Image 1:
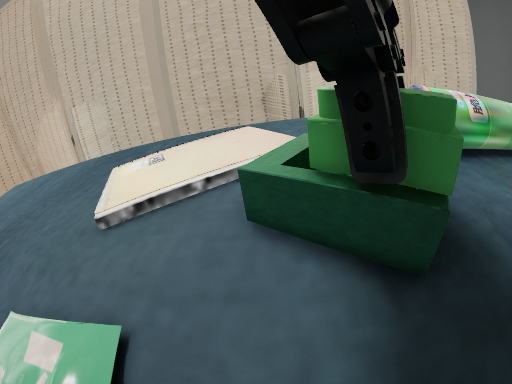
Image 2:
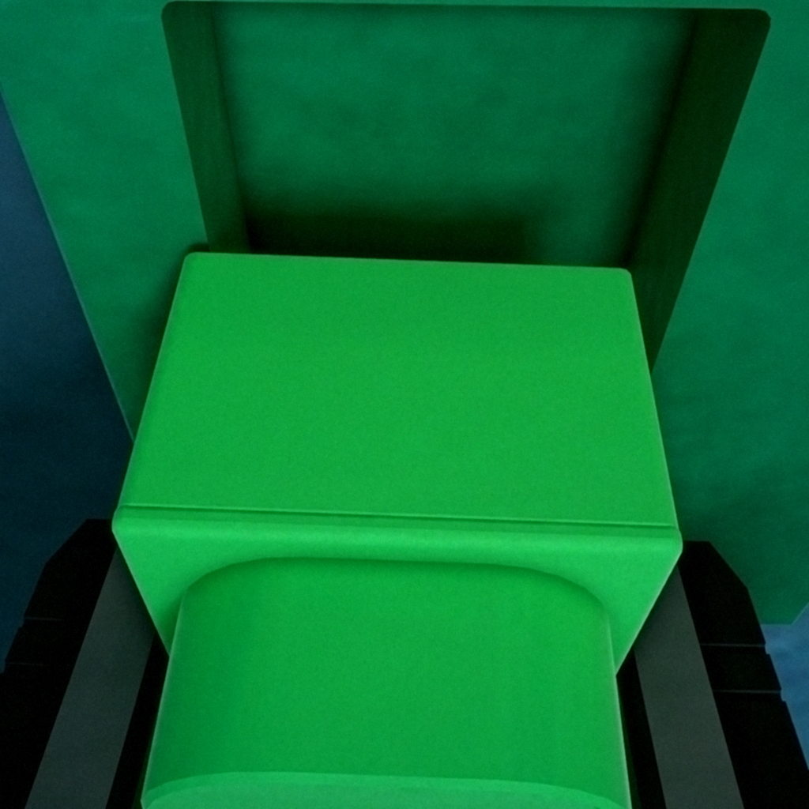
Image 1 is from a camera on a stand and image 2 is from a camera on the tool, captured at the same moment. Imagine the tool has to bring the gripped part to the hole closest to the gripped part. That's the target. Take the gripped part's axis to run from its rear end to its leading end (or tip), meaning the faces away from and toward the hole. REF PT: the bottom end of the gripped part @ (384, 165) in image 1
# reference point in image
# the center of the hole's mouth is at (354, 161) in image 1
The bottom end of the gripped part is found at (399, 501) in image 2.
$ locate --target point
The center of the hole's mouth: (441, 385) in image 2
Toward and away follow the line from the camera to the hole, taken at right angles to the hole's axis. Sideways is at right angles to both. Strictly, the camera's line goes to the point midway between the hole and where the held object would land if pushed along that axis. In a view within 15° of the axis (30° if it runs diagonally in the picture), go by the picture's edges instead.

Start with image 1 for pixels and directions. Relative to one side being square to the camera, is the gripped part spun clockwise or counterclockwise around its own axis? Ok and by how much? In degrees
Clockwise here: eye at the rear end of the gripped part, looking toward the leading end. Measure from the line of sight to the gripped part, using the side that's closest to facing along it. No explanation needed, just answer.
7 degrees clockwise

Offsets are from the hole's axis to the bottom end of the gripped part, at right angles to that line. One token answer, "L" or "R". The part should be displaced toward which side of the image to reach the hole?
L

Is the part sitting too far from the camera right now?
No

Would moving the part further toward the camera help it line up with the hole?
No

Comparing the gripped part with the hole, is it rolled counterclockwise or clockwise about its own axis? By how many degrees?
1 degree clockwise

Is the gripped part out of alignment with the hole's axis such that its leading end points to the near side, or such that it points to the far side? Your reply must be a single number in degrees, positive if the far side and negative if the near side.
1

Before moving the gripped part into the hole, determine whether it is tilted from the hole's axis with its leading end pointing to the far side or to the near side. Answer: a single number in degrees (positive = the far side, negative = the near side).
1

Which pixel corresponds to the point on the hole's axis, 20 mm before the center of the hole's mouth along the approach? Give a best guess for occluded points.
(354, 122)

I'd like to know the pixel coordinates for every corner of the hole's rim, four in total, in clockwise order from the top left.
(280, 164), (310, 145), (420, 160), (419, 189)

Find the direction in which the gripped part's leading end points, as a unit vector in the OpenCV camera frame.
[0.15, 0.87, 0.47]

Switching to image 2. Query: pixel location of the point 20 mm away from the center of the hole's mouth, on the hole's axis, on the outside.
(446, 597)

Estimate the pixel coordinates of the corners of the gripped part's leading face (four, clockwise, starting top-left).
(182, 250), (634, 267), (521, 642), (268, 633)

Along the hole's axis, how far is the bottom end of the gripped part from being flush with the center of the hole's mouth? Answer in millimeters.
1.7 mm

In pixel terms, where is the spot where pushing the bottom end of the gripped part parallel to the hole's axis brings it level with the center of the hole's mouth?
(399, 487)

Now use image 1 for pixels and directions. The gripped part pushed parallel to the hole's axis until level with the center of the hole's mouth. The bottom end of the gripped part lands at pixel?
(383, 169)

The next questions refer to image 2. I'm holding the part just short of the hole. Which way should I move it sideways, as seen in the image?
Right.

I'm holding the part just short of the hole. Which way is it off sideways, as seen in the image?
Left.

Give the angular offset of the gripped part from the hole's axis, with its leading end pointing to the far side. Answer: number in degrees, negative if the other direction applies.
0
